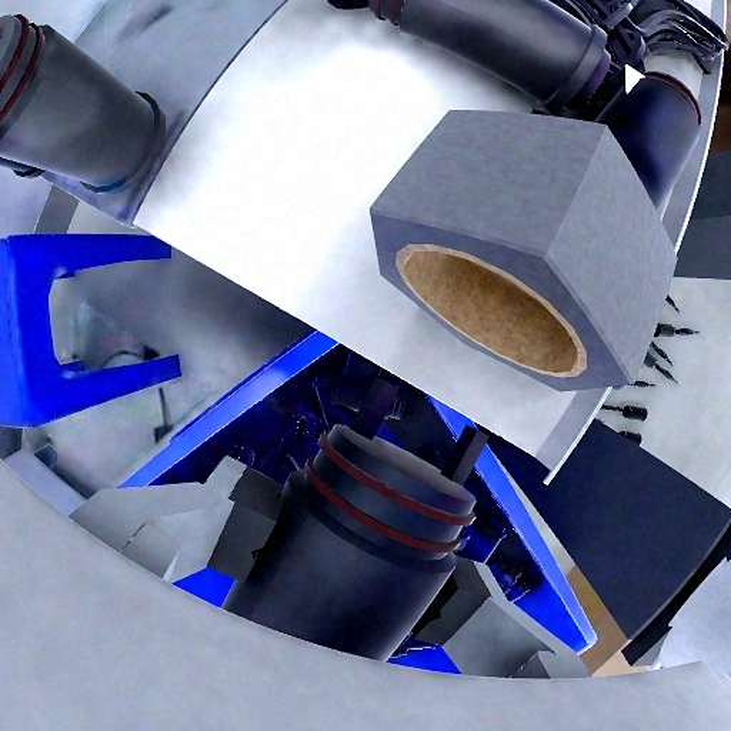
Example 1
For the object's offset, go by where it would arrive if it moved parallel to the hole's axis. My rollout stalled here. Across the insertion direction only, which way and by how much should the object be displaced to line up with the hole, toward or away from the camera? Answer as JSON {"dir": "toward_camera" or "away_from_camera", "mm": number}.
{"dir": "toward_camera", "mm": 7.6}
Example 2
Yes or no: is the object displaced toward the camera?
No
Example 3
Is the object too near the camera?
No
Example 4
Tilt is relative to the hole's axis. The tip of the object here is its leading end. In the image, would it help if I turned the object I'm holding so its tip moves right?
Yes
